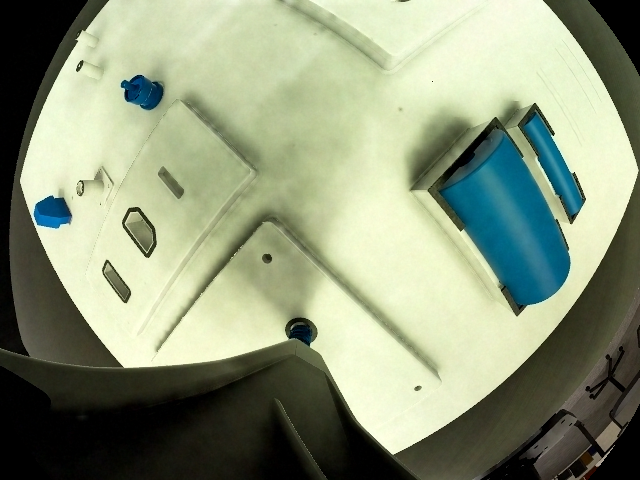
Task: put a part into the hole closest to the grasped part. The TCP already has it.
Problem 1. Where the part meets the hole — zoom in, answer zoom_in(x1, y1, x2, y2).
zoom_in(270, 280, 370, 380)
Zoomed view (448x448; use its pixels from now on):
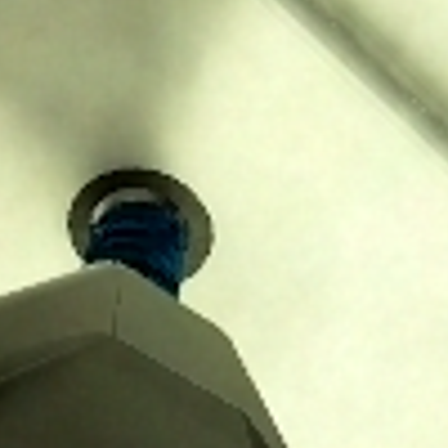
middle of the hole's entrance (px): (139, 231)
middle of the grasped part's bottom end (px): (138, 239)
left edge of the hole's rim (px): (90, 218)
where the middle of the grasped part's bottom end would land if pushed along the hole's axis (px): (140, 232)

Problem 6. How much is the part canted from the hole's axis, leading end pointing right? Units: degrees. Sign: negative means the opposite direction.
-1

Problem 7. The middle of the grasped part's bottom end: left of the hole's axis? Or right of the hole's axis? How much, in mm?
right, 0.1 mm

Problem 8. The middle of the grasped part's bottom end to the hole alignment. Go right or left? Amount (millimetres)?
left, 0.1 mm
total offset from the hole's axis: 0.1 mm
